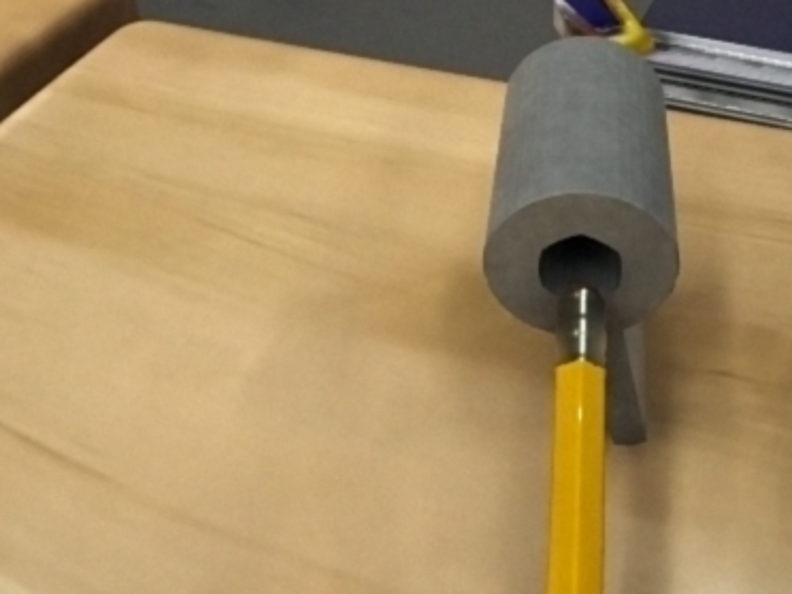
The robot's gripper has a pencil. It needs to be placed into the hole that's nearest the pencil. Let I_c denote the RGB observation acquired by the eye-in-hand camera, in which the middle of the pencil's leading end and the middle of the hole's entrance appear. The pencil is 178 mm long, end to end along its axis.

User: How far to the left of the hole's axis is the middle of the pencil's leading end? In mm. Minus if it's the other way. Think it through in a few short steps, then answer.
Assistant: Leading end at (581, 294), hole at (580, 269)
Gap along the axis ≈ 2.1 mm
Pushed straight in, it lands at (581, 285)
Its miss has a component of 1.1 px to the right
Scale that way ≈ 6.65 px/mm
Offset = 1.1 / 6.65 = 0.2 mm
So: -0.2
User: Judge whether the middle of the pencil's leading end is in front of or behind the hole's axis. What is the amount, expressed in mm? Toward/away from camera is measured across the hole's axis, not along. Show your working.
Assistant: Leading end at (581, 294), hole at (580, 269)
Gap along the axis ≈ 2.1 mm
Pushed straight in, it lands at (581, 285)
Its miss has a component of 15.9 px away from the viewer
Scale that way ≈ 4.87 px/mm
Offset = 15.9 / 4.87 = 3.3 mm
So: behind, 3.3 mm
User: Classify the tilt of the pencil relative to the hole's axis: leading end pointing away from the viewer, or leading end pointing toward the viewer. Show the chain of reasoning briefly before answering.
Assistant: If it were straight, the pencil would be seen about 43° from end-on
It's seen about 51° from end-on
Its back end leans 51 - 43 = 8° away from the viewer, so its leading end points toward the viewer
So: toward
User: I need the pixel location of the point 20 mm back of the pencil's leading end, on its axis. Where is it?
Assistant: (579, 405)
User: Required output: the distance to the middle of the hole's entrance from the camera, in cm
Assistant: 15.9 cm
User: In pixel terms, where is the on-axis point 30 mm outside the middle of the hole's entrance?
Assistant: (576, 423)
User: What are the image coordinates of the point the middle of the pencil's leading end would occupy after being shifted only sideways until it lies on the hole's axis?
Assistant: (580, 278)
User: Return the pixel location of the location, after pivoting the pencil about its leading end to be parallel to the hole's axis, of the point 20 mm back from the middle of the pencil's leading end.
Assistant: (578, 394)
